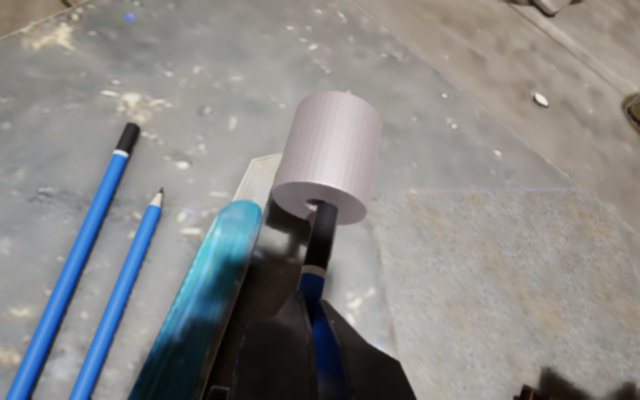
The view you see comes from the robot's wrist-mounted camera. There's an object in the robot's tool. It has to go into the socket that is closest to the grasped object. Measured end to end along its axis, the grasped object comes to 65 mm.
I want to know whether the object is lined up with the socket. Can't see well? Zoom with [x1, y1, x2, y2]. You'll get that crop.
[260, 170, 400, 310]
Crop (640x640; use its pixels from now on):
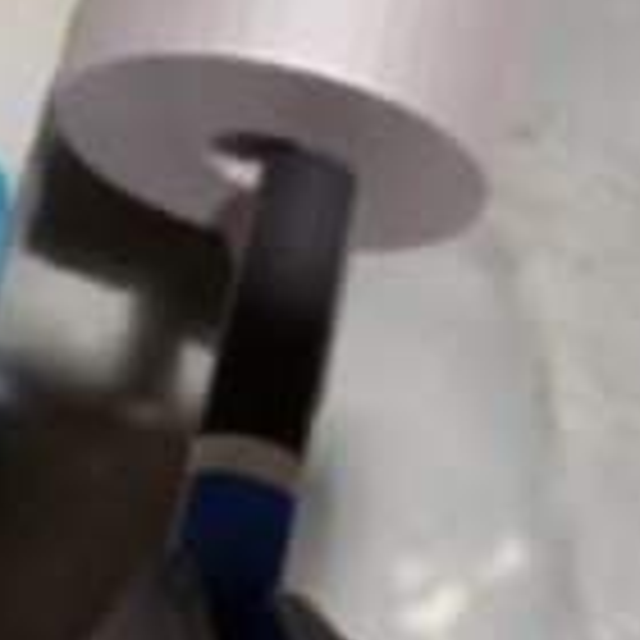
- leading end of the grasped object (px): x=313, y=161
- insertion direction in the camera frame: [0.21, -0.89, 0.41]
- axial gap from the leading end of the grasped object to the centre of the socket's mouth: 2.6 mm
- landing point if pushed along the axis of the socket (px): x=320, y=130
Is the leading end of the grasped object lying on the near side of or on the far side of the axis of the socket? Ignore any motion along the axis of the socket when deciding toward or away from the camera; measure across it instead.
near side
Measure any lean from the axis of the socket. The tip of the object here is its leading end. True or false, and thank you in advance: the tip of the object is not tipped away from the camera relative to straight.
False
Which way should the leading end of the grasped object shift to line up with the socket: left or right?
left
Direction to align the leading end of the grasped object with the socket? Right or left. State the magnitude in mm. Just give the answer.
3.3 mm left
